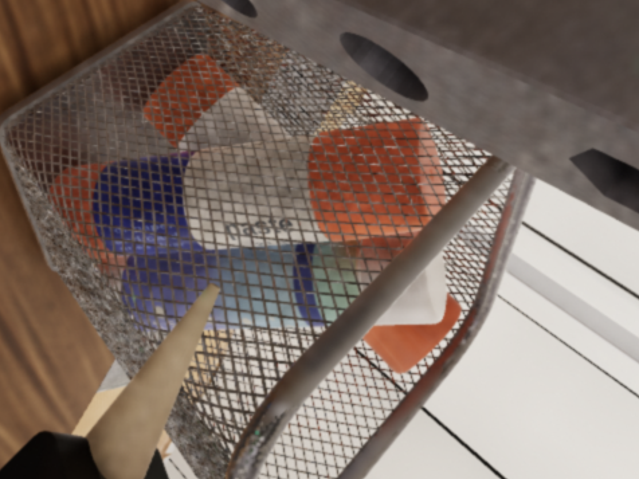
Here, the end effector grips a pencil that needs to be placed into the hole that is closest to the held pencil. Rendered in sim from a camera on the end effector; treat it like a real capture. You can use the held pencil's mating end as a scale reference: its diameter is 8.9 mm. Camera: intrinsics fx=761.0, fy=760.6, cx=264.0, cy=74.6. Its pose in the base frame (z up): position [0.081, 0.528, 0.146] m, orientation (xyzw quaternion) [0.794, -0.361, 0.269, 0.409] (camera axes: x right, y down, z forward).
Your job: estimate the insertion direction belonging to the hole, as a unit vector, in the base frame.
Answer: [1.00, -0.06, 0.00]
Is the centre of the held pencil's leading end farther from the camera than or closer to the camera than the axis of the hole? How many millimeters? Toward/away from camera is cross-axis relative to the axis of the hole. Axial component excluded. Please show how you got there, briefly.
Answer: Leading end at (215, 285), hole at (383, 67)
Gap along the axis ≈ 33.4 mm
Pushed straight in, it lands at (384, 64)
Its miss has a component of 3.6 px closer to the camera
Scale that way ≈ 2.27 px/mm
Offset = 3.6 / 2.27 = 1.6 mm
So: 1.6 mm closer
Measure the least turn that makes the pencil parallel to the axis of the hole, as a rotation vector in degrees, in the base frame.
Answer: [0, -4, -7]
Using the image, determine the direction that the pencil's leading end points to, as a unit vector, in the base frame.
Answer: [0.99, 0.07, -0.08]
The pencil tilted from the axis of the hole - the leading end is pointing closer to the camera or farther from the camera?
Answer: closer
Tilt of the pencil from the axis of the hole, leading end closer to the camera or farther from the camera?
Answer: closer
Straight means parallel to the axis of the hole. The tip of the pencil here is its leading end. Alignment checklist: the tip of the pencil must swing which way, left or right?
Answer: right
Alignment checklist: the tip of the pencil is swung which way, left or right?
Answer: left
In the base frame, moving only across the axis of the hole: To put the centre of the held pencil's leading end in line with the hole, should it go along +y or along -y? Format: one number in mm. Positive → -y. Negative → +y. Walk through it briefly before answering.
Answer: Move right ≈ 0.1 mm, along [-0.02, -0.42, 0.91]
Move farther from the camera ≈ 1.6 mm, along [-0.05, -0.90, -0.42]
y: 0.1 × -0.42 + 1.6 × -0.9 = -1.5 mm
So: 1.5
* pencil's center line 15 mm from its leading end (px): (146, 401)
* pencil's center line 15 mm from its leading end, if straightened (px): (131, 394)
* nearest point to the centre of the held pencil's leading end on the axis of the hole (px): (216, 284)
